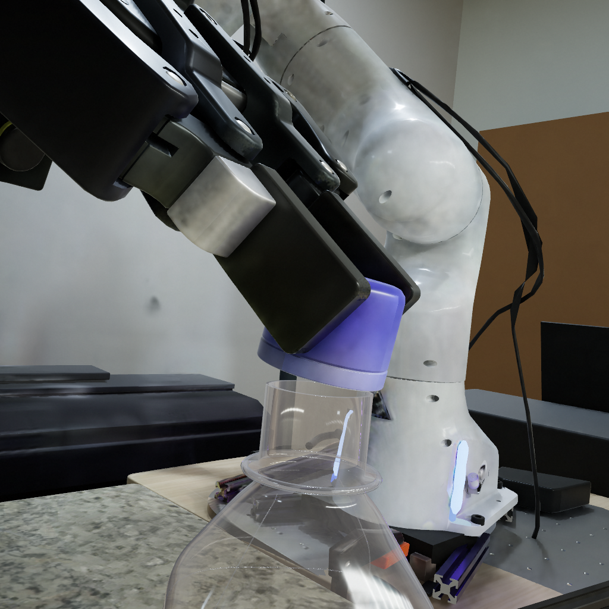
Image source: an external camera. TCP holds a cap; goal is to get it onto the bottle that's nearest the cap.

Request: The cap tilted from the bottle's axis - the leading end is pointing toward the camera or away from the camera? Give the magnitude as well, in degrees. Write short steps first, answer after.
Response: If it were straight, the cap would be seen about 84° from end-on
It's seen about 79° from end-on
Its tail end leans 84 - 79 = 5° toward the camera, so its leading end points away from the camera
Answer: 5 degrees away
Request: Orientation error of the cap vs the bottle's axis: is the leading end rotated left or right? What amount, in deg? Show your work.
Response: Leading end at (319, 369)
10 mm back along its center line: (330, 329)
If it were straight, that would be at (323, 327)
The difference has a component of 6.9 px right
At about 4.27 px/mm, that's 6.9 / 4.27 = 1.6 mm
Its tail end leans asin(1.6 / 10) = 9° that way, so its leading end points left
Answer: 9 degrees left
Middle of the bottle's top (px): (319, 388)
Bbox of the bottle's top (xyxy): [265, 380, 373, 398]
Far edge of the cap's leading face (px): (321, 359)
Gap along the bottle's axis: 4.3 mm
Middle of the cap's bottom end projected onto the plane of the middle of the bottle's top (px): (317, 387)
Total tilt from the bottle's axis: 10 degrees
